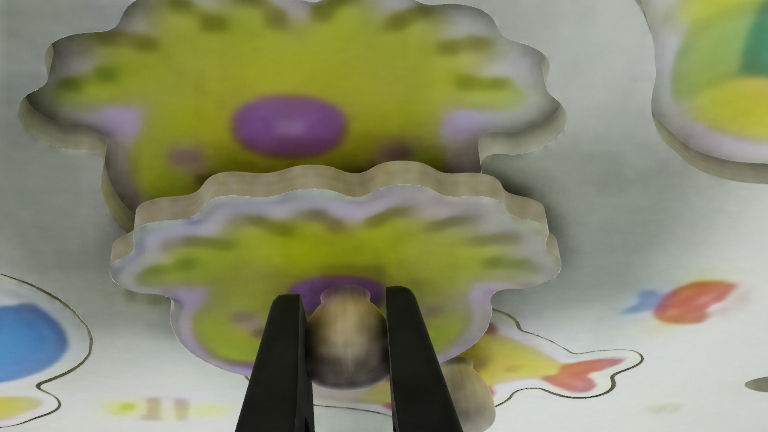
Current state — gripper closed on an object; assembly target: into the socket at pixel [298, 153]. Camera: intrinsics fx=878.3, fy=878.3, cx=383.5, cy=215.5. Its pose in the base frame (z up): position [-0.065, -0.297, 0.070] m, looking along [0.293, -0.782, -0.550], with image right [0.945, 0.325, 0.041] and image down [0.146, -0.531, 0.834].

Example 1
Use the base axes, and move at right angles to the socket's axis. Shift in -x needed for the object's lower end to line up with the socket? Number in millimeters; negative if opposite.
11.3

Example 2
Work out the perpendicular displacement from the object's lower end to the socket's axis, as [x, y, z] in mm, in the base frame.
[-11.3, 21.8, 0.0]

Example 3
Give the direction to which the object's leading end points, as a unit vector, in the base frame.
[-0.02, -0.01, -1.00]

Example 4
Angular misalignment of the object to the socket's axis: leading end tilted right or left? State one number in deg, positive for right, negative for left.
-1

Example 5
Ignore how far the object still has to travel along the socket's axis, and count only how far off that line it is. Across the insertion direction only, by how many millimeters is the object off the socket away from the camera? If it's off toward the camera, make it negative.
+24.0 mm

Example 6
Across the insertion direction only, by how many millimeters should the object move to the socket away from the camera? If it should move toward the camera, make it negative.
-24.0 mm

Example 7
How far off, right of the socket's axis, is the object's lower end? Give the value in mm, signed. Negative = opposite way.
5.0

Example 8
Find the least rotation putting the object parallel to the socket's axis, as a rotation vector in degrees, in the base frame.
[0, -1, 0]

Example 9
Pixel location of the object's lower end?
(338,274)

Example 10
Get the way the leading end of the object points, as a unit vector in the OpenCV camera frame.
[-0.06, -0.83, 0.55]

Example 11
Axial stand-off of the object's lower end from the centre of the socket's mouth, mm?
2.9 mm

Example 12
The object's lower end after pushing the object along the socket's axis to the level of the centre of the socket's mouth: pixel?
(337,256)
